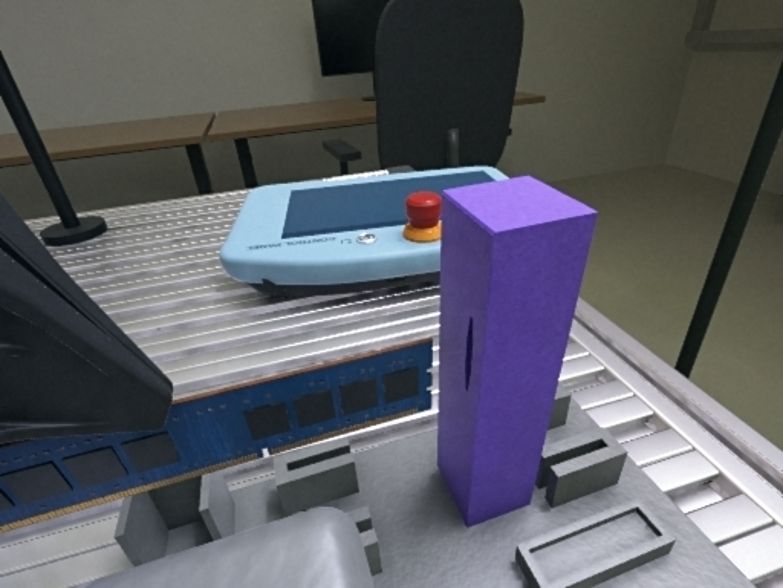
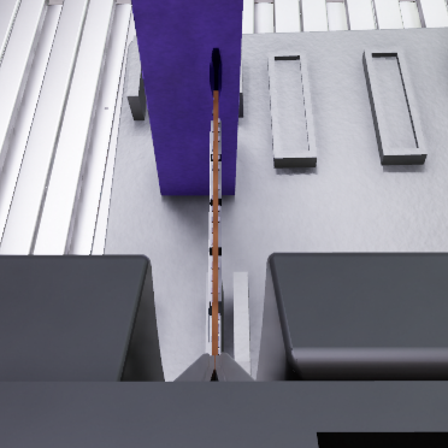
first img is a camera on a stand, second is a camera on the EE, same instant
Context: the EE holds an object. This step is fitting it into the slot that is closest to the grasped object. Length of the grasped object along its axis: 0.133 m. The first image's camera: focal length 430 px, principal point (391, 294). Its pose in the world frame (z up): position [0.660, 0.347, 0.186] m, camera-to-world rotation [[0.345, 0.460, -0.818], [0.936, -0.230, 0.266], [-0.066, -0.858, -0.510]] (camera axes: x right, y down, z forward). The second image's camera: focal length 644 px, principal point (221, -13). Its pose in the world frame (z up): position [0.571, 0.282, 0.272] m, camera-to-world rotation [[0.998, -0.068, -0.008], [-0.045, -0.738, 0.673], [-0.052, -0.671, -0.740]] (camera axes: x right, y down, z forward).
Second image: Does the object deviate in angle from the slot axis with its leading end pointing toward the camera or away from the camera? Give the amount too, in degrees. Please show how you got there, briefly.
Leading end at (216, 117)
50 mm back along its center line: (215, 281)
If it were straight, that would be at (215, 282)
The difference has a component of 0.5 px toward the camera
At about 1.26 px/mm, that's 0.5 / 1.26 = 0.4 mm
Its tail end leans asin(0.4 / 50) = 0° that way
=> 0 deg
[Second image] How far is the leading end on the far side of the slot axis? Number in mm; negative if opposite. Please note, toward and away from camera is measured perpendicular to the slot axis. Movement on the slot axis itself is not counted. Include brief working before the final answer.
The second image: leading end at (216, 117), slot at (215, 76)
The first image: leading end at (431, 375), slot at (468, 355)
Let g be the gap along the axis, d the offset away from the second image's camera, and s the offset to the right in the second image
s ≈ 0.2 mm
In the second image it looks 12.9 mm out along the axis: 0.83 g + 0.57 d = 12.9
In the first image it looks 2.9 mm across the axis (down is positive): 0.7 d + 0.72 s = 2.9
Solving: g = 12.8 mm, d = 3.9 mm
=> 3.9
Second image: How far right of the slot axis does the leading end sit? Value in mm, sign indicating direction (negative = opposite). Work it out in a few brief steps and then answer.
Leading end at (216, 117), slot at (215, 76)
Gap along the axis ≈ 12.9 mm
Pushed straight in, it lands at (216, 83)
Its miss has a component of 0.5 px right
Scale that way ≈ 3.04 px/mm
Offset = 0.5 / 3.04 = 0.2 mm
=> 0.2
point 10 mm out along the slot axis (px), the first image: (440, 363)
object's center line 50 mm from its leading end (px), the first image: (272, 417)
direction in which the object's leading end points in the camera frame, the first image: [0.95, -0.20, 0.23]
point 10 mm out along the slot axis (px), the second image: (215, 102)
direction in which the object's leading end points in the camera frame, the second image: [0.00, -0.74, 0.68]
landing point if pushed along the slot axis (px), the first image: (468, 365)
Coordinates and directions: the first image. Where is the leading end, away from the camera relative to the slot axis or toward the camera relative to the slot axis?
away
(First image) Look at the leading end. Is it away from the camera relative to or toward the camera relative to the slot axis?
away
